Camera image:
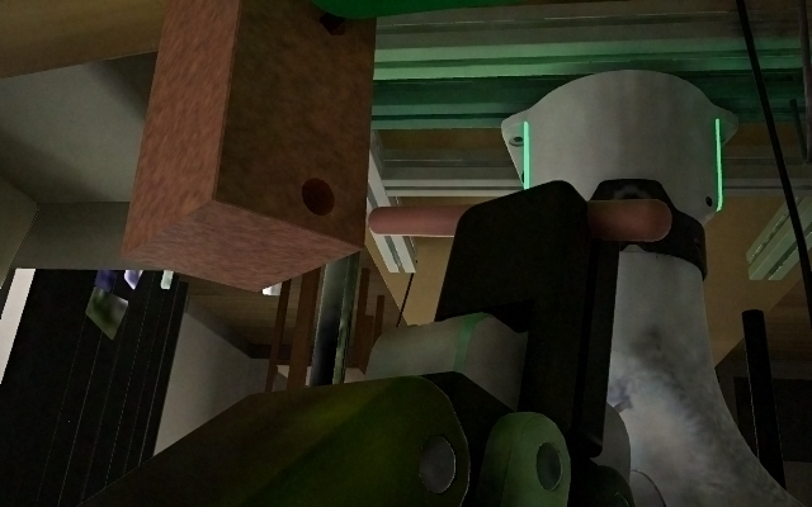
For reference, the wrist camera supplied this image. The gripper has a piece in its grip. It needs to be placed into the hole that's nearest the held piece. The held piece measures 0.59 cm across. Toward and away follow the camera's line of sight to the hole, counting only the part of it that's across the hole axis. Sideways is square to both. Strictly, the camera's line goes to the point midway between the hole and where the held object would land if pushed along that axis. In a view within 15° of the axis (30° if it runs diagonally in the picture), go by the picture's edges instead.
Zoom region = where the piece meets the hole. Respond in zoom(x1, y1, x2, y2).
zoom(300, 90, 520, 310)
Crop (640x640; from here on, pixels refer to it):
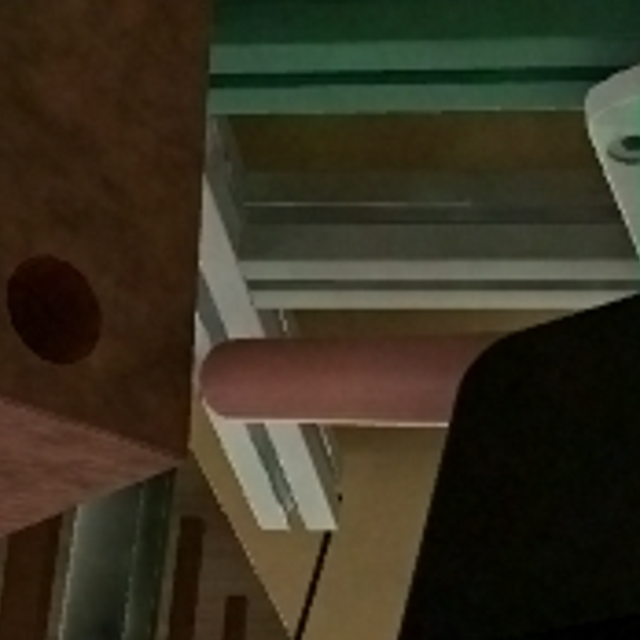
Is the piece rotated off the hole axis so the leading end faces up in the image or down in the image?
up
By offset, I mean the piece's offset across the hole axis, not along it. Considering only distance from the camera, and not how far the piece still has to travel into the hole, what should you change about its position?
Move it closer to the camera
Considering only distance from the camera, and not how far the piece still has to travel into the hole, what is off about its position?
It is too far from the camera
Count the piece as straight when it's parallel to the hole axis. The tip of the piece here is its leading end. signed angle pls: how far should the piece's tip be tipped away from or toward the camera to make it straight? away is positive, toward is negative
-9°
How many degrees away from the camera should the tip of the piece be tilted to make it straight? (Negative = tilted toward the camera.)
-9°
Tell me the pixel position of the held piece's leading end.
(220, 379)
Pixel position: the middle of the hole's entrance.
(55, 309)
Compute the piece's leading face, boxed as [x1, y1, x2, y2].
[188, 340, 251, 419]
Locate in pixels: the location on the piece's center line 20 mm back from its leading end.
(408, 379)
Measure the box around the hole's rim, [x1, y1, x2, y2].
[7, 255, 101, 364]
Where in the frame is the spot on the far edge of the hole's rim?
(94, 292)
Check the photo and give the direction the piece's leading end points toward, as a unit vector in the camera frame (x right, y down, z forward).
[-0.64, -0.03, 0.76]
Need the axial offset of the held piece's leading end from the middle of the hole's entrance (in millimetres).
7 mm
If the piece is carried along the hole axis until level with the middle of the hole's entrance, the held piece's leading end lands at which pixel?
(162, 405)
